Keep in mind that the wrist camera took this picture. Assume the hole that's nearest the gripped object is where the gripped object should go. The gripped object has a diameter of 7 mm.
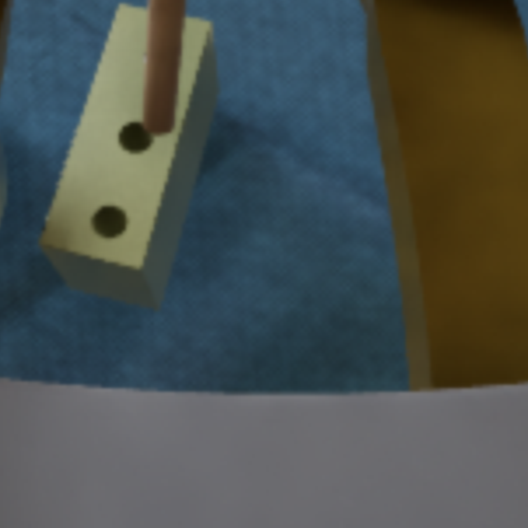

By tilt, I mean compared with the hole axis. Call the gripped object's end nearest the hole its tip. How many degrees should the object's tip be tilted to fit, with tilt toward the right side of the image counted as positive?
10.3°
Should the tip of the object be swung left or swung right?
It should be swung right.
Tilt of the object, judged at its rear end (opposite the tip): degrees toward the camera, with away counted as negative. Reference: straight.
-9.5°
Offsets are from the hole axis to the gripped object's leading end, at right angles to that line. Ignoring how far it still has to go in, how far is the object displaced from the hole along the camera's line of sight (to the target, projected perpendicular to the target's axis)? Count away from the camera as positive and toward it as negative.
-2.0 mm
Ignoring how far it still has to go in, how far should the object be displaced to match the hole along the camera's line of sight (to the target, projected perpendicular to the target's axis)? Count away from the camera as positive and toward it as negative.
+2.0 mm
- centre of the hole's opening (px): (135, 137)
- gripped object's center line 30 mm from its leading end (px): (165, 32)
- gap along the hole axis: 8.7 mm
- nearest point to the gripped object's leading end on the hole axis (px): (131, 121)
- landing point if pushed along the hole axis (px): (162, 139)
